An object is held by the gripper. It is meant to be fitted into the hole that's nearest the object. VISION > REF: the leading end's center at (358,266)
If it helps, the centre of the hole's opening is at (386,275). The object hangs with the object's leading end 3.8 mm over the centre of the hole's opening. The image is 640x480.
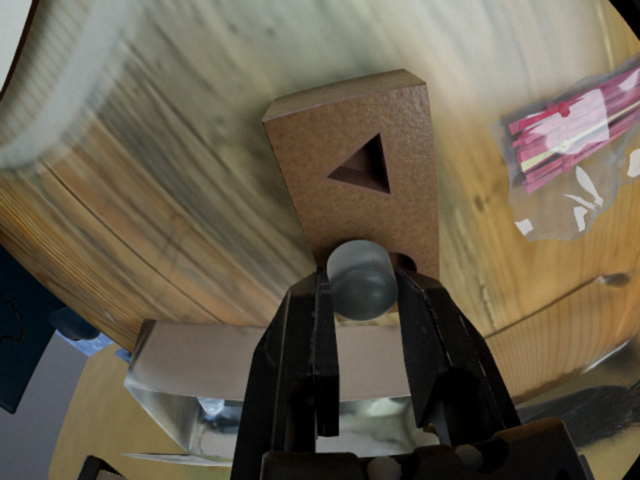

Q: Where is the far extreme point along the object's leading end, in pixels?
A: (363,289)
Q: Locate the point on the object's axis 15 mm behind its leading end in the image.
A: (362,295)
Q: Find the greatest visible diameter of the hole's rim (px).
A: 63 px
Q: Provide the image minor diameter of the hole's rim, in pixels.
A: 43 px
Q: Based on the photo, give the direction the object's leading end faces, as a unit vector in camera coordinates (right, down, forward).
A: [0.02, -0.53, 0.85]
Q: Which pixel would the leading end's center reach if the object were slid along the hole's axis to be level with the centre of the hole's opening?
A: (358,258)
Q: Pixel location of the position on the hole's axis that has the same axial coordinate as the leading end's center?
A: (387,283)
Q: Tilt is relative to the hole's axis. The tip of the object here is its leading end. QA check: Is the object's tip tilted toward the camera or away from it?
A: The tip is tilted 6.9° away from the camera.
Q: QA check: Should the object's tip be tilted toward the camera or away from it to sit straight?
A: The tip should be tilted 6.9° toward the camera.
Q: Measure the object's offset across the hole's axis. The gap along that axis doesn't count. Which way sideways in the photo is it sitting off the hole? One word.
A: left
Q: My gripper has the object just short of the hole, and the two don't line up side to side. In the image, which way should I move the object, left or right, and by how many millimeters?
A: Right, 9.2 mm
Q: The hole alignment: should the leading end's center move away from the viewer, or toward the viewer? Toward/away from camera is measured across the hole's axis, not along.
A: Away
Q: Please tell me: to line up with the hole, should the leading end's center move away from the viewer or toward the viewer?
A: Away
